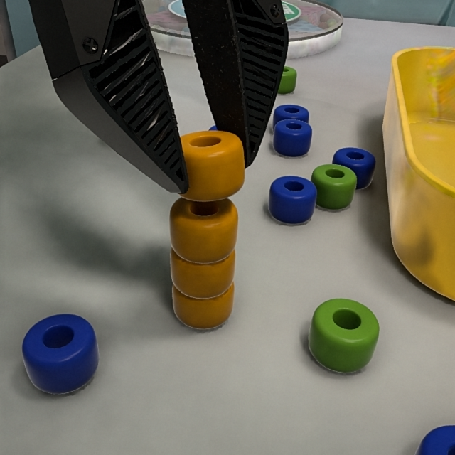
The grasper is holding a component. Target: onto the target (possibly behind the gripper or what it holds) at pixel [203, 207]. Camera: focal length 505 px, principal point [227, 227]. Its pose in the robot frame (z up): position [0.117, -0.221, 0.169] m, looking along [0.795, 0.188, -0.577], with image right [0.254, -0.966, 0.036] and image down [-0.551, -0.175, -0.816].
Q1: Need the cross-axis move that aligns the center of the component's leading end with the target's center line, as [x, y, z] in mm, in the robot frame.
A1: [0.5, 2.2, 0.0]
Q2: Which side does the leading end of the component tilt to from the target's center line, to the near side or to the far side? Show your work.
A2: If it were straight, the component would be seen about 59° from end-on
It's seen about 65° from end-on
Its rear end leans 65 - 59 = 6° to the far side, so its leading end points to the near side
Answer: near side
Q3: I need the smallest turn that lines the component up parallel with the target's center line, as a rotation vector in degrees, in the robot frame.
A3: [7, -4, 0]
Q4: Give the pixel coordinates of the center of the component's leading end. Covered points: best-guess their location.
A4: [209, 187]
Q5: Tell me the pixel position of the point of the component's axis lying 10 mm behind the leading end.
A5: [207, 163]
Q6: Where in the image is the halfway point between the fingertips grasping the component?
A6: [212, 180]
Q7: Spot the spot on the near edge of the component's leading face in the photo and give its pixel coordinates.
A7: [208, 203]
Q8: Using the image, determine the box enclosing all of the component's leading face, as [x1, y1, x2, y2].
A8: [175, 173, 243, 203]
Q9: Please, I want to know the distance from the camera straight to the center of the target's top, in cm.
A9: 20.2 cm
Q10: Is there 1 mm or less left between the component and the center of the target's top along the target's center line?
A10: no
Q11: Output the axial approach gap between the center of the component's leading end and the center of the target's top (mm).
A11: 9.8
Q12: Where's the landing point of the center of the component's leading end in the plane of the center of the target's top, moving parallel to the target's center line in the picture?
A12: [209, 208]
